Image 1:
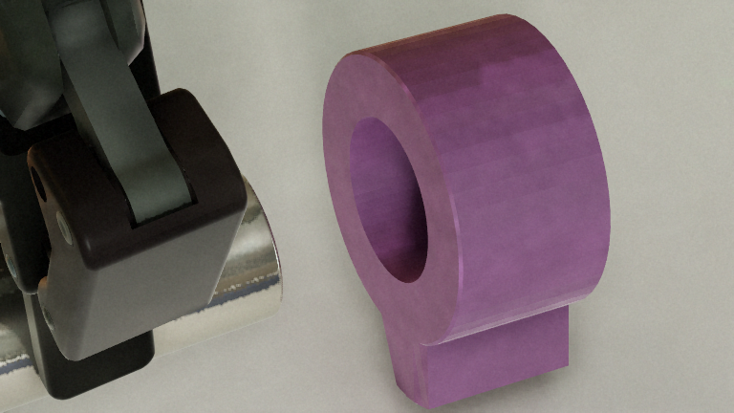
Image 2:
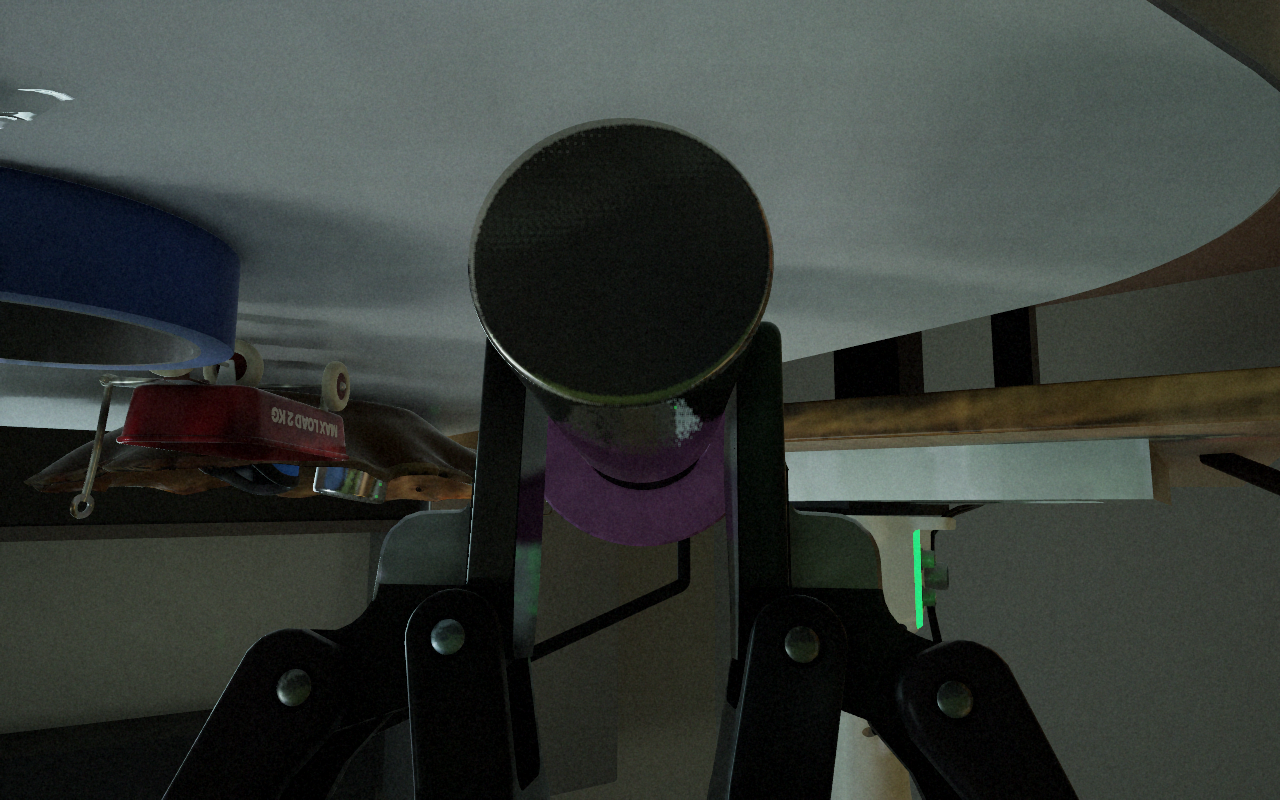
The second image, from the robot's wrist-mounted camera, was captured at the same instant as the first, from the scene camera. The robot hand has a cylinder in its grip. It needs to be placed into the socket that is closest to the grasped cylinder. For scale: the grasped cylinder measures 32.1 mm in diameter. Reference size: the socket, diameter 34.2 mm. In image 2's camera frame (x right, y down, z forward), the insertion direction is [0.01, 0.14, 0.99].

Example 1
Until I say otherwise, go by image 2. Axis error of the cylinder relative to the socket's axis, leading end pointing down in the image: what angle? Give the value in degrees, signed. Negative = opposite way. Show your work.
Leading end at (641, 404)
50 mm back along its center line: (631, 337)
If it were straight, that would be at (638, 356)
The difference has a component of 19.2 px up in the image
At about 6.92 px/mm, that's 19.2 / 6.92 = 2.8 mm
Its rear end leans asin(2.8 / 50) = 3° that way, so its leading end points down in the image
Answer: +3
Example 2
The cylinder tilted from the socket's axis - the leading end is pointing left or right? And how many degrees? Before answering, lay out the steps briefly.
Leading end at (641, 404)
50 mm back along its center line: (631, 337)
If it were straight, that would be at (638, 356)
The difference has a component of 7.2 px left
At about 7.05 px/mm, that's 7.2 / 7.05 = 1.0 mm
Its rear end leans asin(1.0 / 50) = 1° that way, so its leading end points right
Answer: right, 1°
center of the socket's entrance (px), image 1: (387, 200)
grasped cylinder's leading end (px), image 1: (248, 238)
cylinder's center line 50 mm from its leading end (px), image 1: (8, 319)
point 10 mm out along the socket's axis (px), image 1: (342, 212)
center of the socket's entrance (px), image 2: (643, 418)
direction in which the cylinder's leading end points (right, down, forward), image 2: [0.03, 0.19, 0.98]
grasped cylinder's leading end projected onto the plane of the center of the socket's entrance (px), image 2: (642, 421)
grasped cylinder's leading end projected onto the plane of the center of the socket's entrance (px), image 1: (388, 198)
